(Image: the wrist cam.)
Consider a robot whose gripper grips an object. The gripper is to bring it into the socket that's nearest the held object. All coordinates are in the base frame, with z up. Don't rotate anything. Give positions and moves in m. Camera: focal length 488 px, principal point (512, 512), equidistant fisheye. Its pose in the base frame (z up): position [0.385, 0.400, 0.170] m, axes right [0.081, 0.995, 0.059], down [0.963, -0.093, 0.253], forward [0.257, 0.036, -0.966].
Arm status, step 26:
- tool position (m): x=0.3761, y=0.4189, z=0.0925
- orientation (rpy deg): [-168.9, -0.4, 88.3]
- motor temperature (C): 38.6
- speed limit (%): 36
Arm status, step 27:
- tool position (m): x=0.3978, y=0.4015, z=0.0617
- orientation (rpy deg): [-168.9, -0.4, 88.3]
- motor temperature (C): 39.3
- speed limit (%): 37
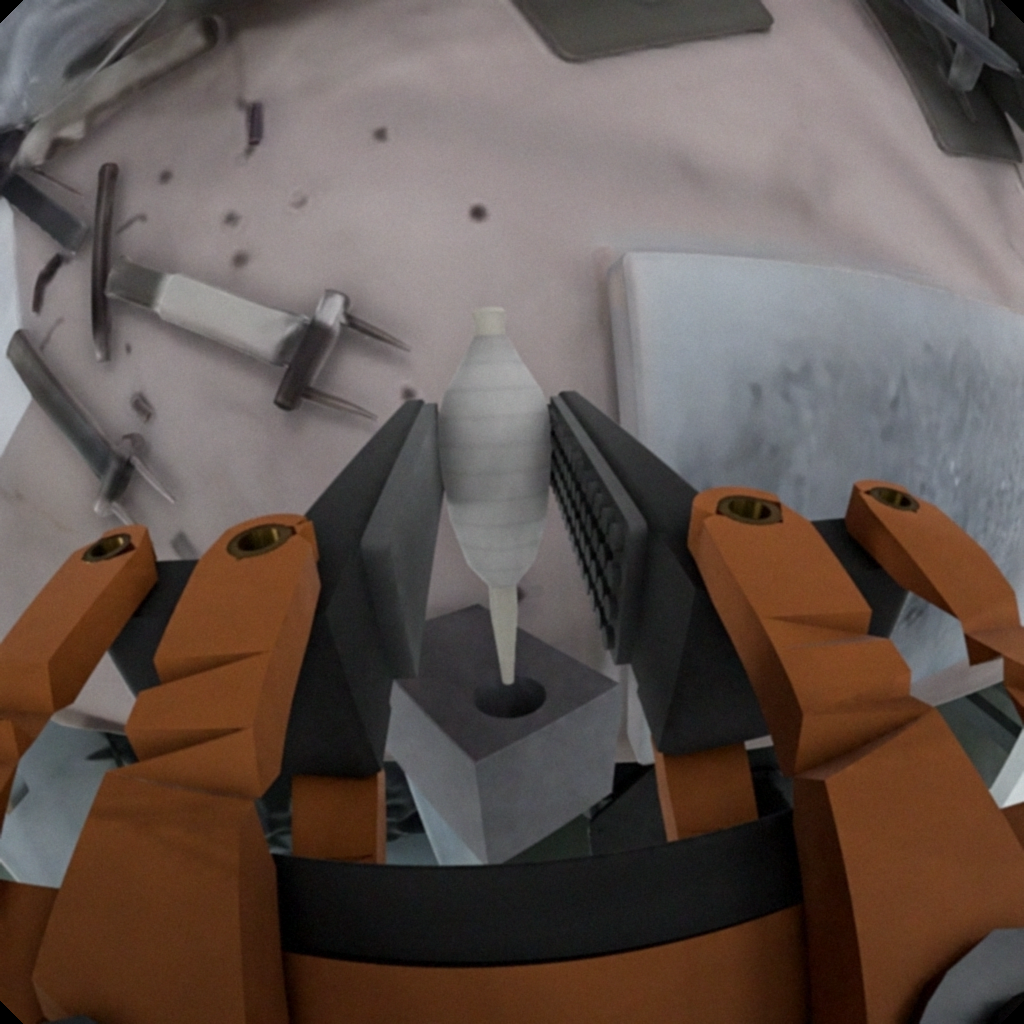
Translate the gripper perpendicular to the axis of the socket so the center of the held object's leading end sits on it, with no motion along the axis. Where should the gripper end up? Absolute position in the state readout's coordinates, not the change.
x=0.3978, y=0.4017, z=0.0587
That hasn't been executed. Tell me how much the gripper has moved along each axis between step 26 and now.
x=0.0217, y=-0.0174, z=-0.0308
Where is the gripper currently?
x=0.3978, y=0.4015, z=0.0617
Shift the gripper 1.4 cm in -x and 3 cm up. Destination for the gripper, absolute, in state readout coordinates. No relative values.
x=0.3838, y=0.4015, z=0.0917
